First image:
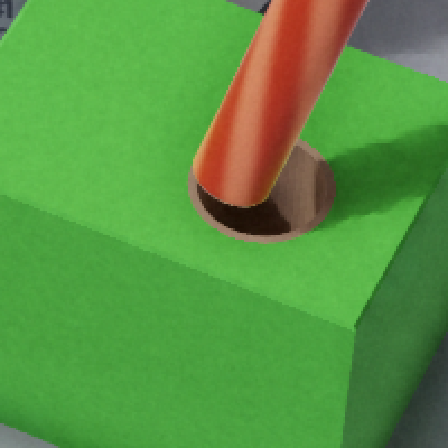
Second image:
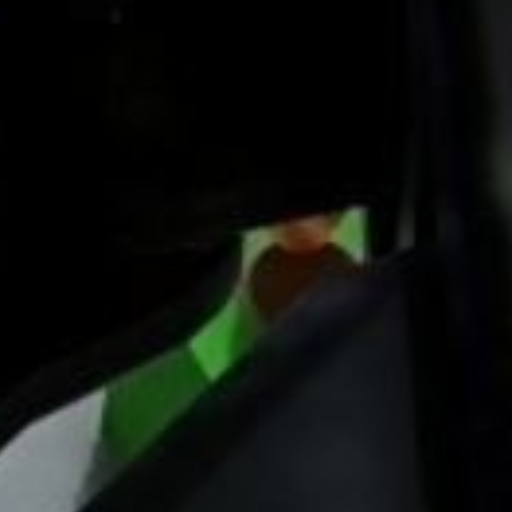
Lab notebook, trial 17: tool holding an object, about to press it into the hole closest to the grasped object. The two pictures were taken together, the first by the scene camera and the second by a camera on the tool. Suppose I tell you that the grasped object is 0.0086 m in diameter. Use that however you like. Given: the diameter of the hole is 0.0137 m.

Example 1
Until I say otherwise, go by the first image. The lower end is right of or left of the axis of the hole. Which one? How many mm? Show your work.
Lower end at (229, 180), hole at (261, 185)
Gap along the axis ≈ 6.2 mm
Pushed straight in, it lands at (226, 218)
Its miss has a component of 32.0 px left
Scale that way ≈ 9.52 px/mm
Offset = 32.0 / 9.52 = 3.4 mm
Final answer: left, 3.4 mm
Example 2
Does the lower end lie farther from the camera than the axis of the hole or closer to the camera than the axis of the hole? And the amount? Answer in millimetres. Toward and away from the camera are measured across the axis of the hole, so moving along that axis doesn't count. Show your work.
The first image: lower end at (229, 180), hole at (261, 185)
The second image: lower end at (299, 214), hole at (308, 288)
Let g be the gap along the axis, d the offset away from the first image's camera, and s the offset to the right in the first image
s ≈ -3.4 mm
In the first image it looks 0.2 mm out along the axis: 0.64 g + 0.77 d + 0.01 s = 0.2
In the second image it looks 7.6 mm out along the axis: 0.53 g - 0.36 d - 0.77 s = 7.6
Solving: g = 6.1 mm, d = -4.8 mm
Final answer: closer, 4.8 mm
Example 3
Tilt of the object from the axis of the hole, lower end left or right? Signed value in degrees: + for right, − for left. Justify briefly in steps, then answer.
Lower end at (229, 180)
10 mm back along its center line: (265, 108)
If it were straight, that would be at (234, 117)
The difference has a component of 30.5 px right
At about 9.87 px/mm, that's 30.5 / 9.87 = 3.1 mm
Its rear end leans asin(3.1 / 10) = 18° that way, so its lower end points left
Final answer: -18
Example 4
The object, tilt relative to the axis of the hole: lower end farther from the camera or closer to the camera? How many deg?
closer, 13°
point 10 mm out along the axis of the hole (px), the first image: (267, 123)
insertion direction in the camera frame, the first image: [-0.03, 0.60, 0.80]
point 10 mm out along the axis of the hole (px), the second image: (320, 241)
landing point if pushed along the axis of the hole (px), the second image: (292, 243)
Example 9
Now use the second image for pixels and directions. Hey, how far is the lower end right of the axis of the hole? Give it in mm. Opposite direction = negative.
-3.0
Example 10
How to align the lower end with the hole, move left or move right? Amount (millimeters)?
right, 3.0 mm
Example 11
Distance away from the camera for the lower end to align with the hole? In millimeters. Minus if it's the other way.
-5.1
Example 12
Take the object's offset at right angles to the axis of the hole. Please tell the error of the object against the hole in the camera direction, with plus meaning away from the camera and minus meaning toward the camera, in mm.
+5.1 mm
